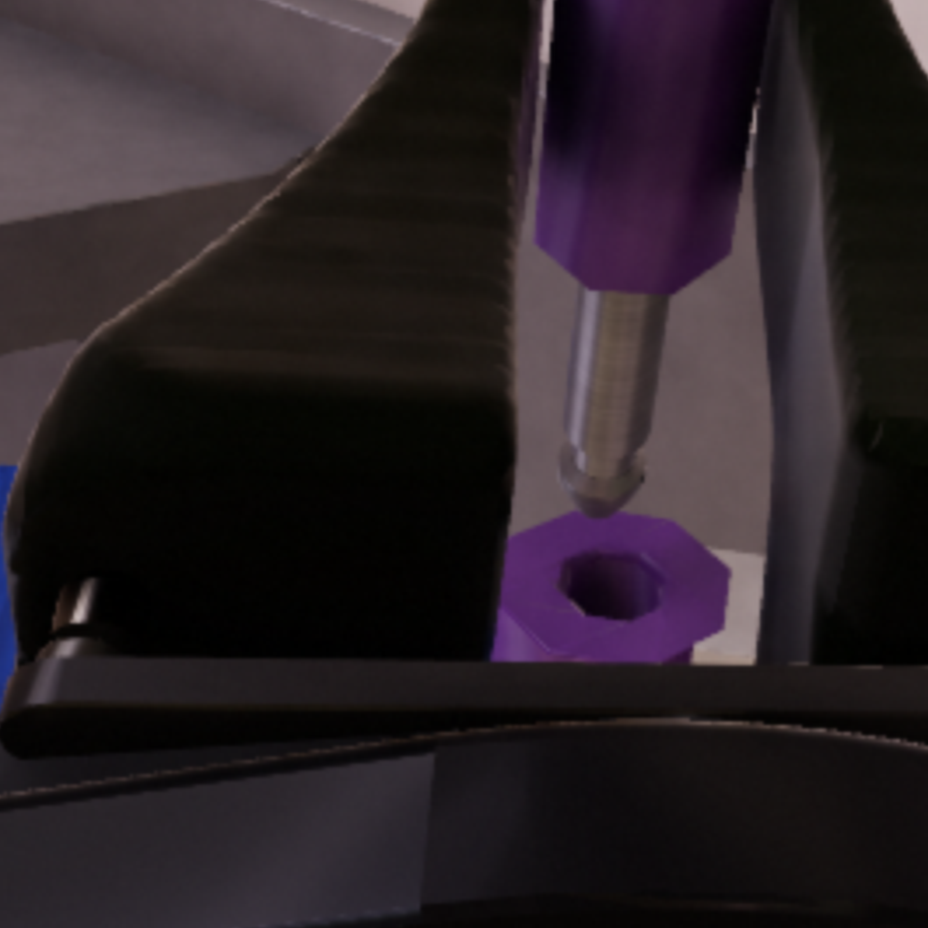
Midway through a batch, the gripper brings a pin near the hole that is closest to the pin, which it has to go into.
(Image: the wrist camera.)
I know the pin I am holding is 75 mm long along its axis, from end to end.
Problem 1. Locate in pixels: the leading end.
[597, 501]
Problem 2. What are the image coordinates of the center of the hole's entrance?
[614, 584]
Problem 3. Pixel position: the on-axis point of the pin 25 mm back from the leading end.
[619, 325]
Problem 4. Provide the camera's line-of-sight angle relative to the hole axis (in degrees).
54°
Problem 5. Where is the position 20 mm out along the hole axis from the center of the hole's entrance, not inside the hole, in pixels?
[636, 399]
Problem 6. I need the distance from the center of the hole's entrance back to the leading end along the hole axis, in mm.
8.3 mm
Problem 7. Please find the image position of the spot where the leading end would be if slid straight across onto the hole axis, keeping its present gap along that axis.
[623, 508]
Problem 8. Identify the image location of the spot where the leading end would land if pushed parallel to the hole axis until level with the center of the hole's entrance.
[588, 577]
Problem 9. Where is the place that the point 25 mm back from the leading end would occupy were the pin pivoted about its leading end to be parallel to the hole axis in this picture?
[625, 263]
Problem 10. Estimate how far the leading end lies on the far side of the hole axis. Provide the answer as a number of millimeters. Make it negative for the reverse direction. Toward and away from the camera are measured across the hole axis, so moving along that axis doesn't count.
0.7
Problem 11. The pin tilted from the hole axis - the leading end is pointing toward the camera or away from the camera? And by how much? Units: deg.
away, 19°
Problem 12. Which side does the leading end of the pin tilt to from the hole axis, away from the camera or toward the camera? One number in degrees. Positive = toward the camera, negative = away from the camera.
-19
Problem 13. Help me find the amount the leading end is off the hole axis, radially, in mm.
2.5 mm
